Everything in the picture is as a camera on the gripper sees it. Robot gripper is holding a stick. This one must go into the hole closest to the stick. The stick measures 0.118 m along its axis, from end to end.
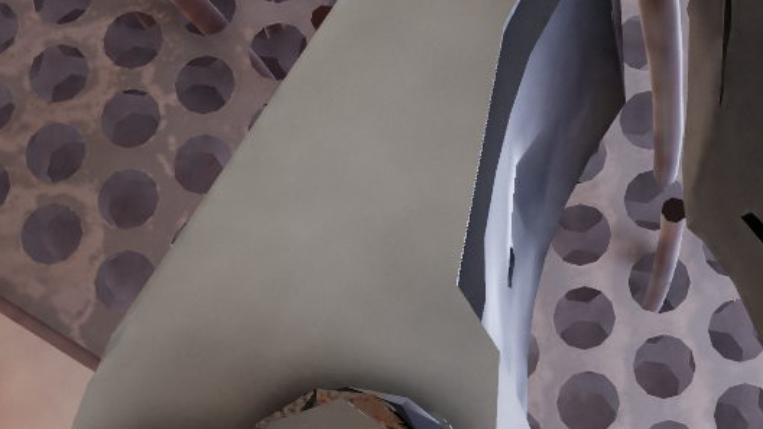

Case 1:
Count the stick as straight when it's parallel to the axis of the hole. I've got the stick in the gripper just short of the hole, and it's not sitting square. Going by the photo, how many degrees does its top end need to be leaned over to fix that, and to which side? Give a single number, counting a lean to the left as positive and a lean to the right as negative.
-4°
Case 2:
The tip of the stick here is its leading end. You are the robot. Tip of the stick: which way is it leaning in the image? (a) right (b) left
a
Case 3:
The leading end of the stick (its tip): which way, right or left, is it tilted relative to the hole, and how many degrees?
Right, 4°
